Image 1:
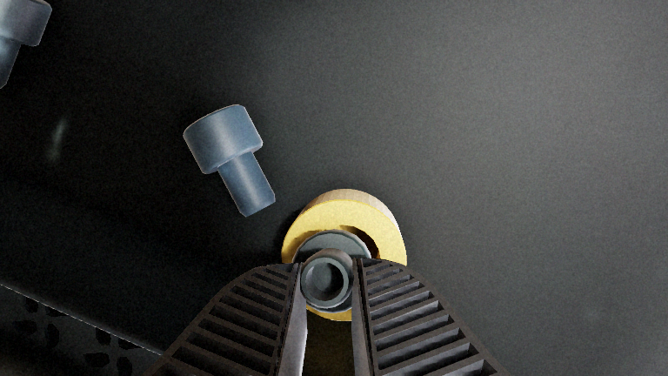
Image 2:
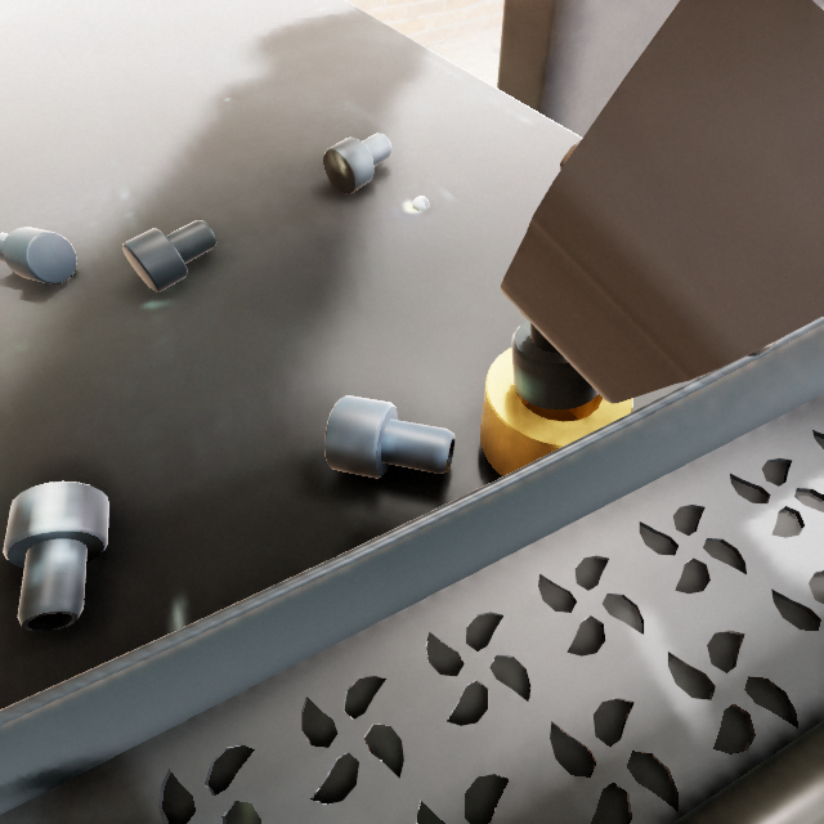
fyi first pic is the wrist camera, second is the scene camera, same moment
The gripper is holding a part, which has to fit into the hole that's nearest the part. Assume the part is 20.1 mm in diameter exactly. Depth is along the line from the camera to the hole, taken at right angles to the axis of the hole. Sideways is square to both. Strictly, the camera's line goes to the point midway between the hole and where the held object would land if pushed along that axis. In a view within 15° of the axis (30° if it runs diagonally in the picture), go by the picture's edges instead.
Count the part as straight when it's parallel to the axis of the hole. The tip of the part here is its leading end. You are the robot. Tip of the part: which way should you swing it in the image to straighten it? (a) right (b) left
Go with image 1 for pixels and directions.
b
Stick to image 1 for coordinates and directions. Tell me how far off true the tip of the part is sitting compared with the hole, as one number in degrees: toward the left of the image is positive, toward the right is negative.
-3°
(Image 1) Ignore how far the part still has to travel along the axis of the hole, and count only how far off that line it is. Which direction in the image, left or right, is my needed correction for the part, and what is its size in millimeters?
Right, 2 mm
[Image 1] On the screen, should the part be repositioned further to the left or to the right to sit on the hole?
It should be repositioned further to the right.
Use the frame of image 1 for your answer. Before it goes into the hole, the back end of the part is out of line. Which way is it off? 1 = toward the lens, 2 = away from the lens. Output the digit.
1
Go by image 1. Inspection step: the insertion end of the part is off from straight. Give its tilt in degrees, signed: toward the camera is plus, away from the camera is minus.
-11°
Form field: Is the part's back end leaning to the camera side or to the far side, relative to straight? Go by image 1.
The back end leans 11° to the camera side.
